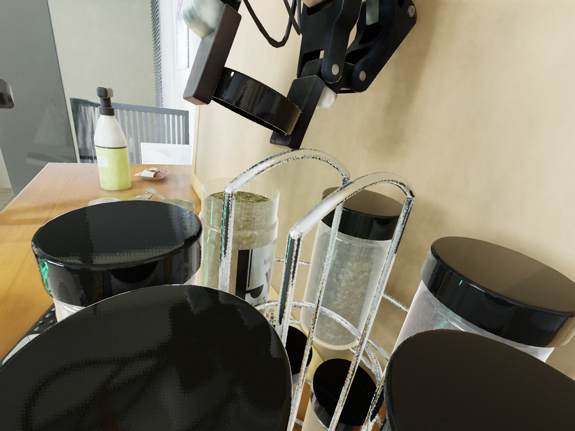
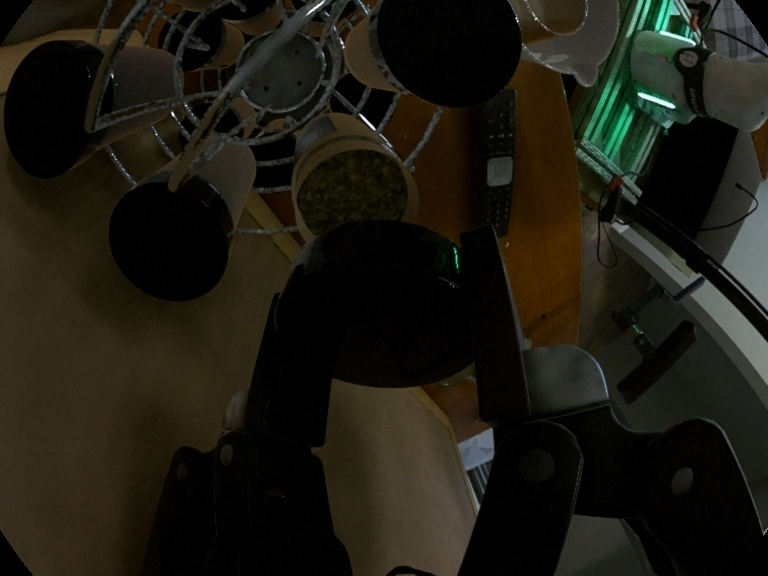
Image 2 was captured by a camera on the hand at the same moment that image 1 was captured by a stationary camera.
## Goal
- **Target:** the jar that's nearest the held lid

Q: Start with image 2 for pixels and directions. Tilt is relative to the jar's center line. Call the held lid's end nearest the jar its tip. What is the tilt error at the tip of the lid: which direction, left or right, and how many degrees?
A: Right, 19.2°

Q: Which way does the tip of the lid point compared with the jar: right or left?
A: Right

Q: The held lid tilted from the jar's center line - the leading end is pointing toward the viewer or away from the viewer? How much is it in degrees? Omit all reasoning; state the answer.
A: toward, 3.7°

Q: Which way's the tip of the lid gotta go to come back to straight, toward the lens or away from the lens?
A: Away

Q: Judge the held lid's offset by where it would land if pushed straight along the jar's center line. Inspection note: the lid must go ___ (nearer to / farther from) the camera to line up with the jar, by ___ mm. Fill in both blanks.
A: Nearer to, 6.2 mm

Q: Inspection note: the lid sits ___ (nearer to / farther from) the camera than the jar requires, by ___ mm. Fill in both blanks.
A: Farther from, 6.2 mm

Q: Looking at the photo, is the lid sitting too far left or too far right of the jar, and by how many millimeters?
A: Too far left, 2.1 mm

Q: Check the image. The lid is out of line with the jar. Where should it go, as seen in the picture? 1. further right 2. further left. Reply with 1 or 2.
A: 1
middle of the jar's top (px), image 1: [240, 202]
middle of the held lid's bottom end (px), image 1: [248, 116]
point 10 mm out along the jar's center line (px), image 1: [241, 184]
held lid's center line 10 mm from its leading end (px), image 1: [256, 96]
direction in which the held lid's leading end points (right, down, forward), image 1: [-0.42, 0.89, 0.20]
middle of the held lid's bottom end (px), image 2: [383, 299]
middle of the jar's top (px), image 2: [355, 201]
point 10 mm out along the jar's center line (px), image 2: [360, 213]
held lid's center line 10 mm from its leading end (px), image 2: [380, 334]
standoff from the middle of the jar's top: 42.6 mm
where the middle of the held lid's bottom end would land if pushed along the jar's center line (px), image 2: [354, 219]
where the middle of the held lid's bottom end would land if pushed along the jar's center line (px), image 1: [242, 198]

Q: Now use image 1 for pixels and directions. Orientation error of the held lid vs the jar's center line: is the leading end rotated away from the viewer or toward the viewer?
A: toward

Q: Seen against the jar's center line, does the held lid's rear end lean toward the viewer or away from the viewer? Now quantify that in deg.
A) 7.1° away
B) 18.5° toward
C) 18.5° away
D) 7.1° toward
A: A
